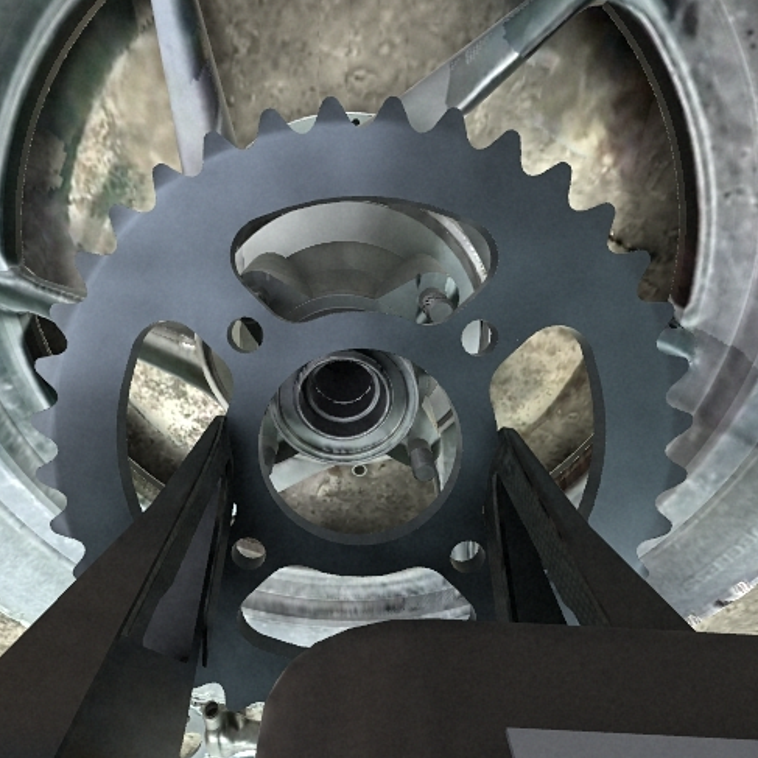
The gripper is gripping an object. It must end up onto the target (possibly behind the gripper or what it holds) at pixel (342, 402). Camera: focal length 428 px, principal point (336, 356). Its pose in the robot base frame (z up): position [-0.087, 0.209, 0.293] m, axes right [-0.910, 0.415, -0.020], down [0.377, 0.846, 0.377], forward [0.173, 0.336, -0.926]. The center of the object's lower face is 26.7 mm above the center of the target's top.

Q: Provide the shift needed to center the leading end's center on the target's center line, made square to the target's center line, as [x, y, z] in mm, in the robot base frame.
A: [4.8, -1.8, 0.0]

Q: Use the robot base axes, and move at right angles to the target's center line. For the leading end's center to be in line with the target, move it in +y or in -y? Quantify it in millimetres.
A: 2 mm -y

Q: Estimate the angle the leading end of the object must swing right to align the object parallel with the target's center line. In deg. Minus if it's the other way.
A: 1

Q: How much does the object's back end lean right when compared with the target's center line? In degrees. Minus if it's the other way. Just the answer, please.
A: 1

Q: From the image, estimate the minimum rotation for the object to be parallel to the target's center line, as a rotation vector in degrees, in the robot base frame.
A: [-13, 7, 0]

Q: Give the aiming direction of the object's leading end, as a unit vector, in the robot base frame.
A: [0.12, 0.23, -0.97]

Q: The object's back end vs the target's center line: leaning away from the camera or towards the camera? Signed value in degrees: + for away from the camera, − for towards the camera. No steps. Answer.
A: -15

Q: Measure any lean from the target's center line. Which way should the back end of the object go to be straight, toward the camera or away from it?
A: Away from the camera, by 15°.

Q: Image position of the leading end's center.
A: (359, 443)

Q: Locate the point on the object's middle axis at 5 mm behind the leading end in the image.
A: (359, 448)

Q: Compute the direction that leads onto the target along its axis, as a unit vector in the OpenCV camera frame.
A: [0.02, -0.38, 0.93]

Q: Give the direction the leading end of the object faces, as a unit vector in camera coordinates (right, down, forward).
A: [0.01, -0.13, 0.99]

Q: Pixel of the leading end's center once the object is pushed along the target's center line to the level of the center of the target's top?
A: (357, 401)
